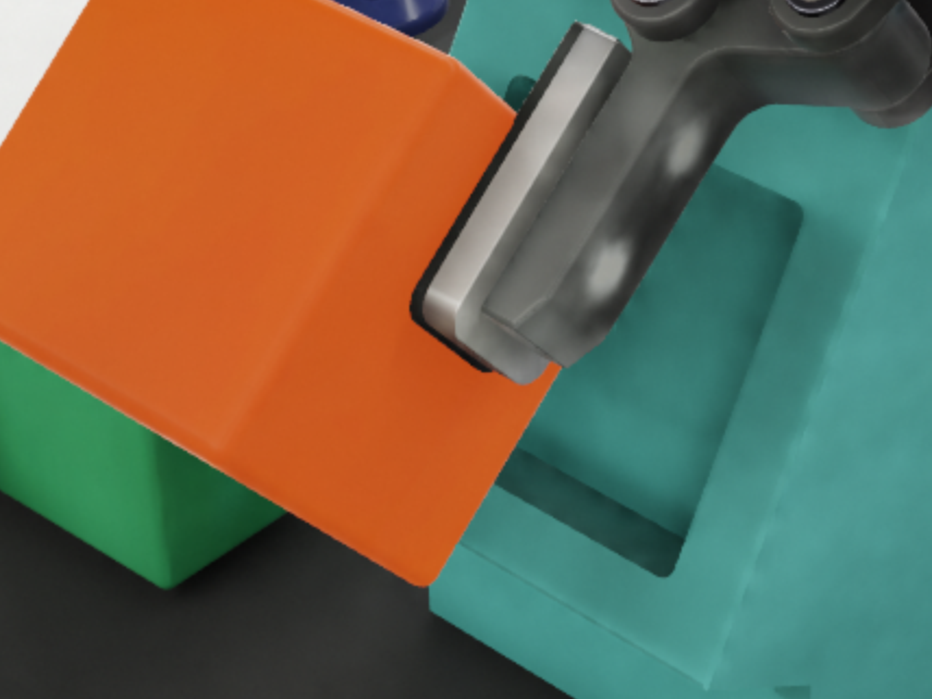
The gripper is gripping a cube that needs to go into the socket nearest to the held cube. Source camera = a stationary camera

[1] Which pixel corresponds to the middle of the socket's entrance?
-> [589, 321]
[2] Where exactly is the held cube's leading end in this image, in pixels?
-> [389, 329]
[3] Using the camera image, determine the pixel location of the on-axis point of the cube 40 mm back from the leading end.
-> [220, 207]
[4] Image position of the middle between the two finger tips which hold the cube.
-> [278, 282]
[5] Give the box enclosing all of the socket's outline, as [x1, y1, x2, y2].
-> [390, 69, 808, 584]
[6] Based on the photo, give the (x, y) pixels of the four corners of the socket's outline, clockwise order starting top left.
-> [513, 69], [808, 207], [668, 584], [390, 425]
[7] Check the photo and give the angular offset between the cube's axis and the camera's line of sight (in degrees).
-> 35°
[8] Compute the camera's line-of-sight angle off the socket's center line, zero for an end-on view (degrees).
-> 37°
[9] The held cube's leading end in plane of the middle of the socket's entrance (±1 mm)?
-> no
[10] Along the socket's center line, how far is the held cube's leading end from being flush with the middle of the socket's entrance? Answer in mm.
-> 38.1 mm
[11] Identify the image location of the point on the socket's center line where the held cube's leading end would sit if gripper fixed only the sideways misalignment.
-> [398, 306]
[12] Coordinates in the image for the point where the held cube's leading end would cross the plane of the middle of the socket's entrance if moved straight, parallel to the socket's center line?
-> [580, 343]
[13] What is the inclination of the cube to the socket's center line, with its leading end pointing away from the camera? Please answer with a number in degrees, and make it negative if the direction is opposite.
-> 9
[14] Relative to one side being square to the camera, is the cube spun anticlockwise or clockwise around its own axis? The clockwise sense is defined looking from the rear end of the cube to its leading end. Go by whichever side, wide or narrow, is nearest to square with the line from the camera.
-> anticlockwise
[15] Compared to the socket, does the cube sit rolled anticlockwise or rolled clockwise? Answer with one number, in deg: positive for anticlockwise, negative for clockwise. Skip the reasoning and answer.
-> 0
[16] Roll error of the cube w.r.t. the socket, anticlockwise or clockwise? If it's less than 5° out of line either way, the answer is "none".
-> none
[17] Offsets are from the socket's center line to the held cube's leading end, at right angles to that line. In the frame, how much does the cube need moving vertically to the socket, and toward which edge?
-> 2.9 mm, toward the top edge
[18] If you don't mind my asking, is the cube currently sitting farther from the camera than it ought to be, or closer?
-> farther
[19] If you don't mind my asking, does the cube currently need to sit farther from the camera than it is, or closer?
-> closer
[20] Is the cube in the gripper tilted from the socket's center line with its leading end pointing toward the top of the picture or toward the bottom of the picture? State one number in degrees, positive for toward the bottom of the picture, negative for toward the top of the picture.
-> 18
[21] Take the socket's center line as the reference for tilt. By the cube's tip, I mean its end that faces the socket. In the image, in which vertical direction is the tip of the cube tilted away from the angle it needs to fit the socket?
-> Down
